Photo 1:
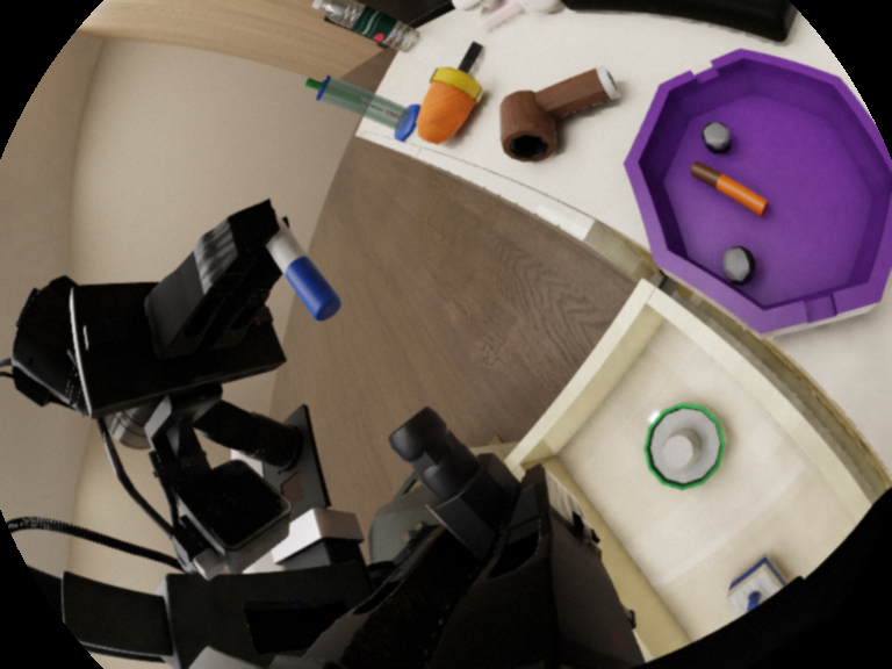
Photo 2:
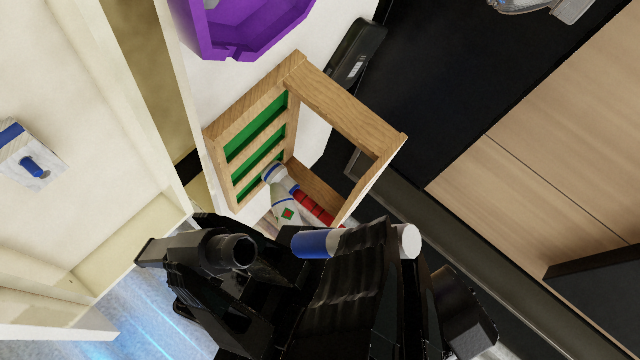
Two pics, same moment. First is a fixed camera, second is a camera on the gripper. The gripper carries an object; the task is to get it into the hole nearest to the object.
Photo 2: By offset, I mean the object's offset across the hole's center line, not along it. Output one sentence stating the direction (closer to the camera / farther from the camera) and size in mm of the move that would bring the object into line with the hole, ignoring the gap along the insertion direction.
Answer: Move it 2 mm farther from the camera.

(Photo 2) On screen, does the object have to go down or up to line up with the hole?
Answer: Down

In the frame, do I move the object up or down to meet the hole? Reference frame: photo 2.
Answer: down
